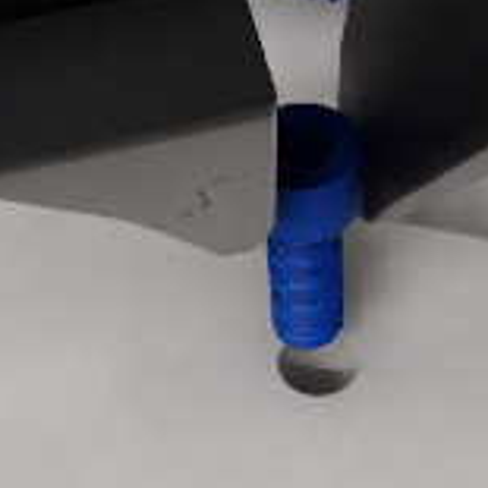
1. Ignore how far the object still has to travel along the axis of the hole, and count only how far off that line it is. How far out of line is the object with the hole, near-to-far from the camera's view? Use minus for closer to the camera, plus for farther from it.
+4.3 mm

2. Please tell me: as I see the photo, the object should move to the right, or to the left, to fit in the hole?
To the right

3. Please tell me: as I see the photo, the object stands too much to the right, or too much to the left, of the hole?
Too much to the left

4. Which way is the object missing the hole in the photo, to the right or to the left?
It's missing it to the left.
